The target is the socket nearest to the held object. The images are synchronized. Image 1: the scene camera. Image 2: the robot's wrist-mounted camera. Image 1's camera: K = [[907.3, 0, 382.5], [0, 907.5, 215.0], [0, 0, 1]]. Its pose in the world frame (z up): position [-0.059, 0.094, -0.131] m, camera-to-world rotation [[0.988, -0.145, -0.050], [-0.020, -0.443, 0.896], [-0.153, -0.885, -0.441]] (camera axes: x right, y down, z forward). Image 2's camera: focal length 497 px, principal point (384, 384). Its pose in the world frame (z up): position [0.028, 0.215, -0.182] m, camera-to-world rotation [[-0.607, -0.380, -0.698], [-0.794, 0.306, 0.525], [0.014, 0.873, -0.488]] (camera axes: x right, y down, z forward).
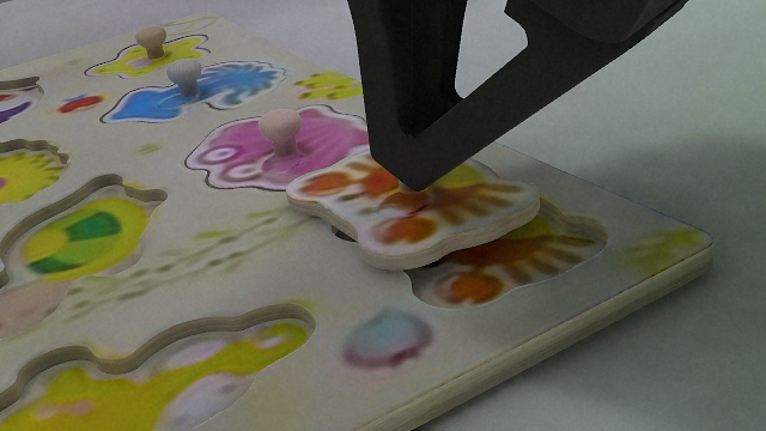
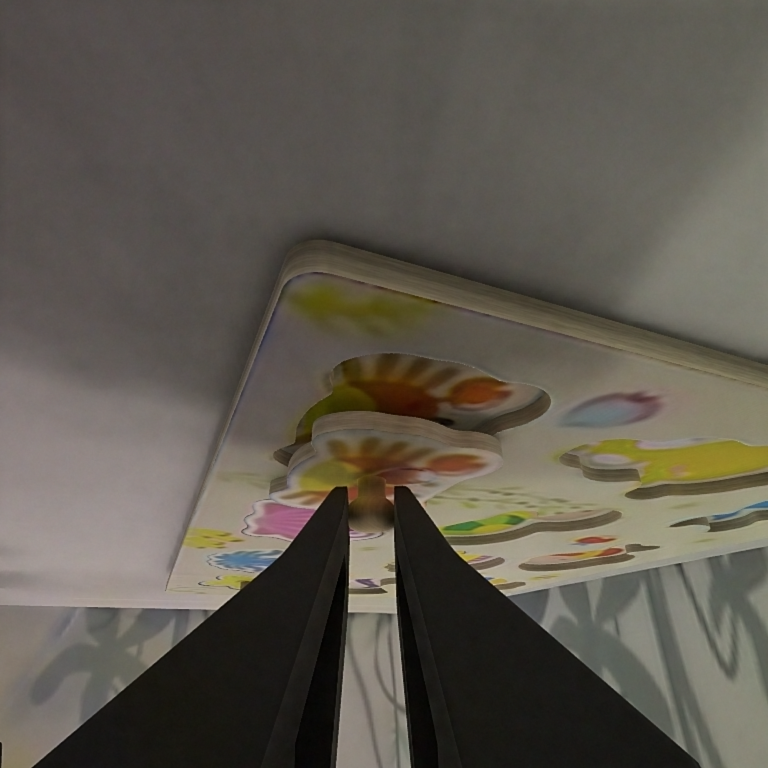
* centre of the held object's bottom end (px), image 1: (407, 203)
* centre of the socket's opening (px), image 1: (460, 229)
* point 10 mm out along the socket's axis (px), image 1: (455, 188)
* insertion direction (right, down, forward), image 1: [0.15, 0.88, 0.44]
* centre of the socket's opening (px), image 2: (400, 434)
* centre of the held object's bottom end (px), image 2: (377, 467)
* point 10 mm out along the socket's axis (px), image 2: (401, 480)
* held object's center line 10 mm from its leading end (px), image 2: (376, 508)
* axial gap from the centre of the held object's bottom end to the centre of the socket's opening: 1 mm
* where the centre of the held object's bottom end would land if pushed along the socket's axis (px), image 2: (377, 464)
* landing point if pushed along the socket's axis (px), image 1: (407, 206)
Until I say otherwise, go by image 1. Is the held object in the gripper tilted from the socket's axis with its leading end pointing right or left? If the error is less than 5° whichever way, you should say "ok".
ok
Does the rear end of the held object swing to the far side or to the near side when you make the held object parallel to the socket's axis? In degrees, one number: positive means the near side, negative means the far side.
1
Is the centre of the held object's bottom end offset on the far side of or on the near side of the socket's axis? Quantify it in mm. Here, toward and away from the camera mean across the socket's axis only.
15 mm to the far side
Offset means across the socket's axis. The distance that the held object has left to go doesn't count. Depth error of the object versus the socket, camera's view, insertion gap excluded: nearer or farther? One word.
farther
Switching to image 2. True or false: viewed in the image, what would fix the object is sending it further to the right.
True
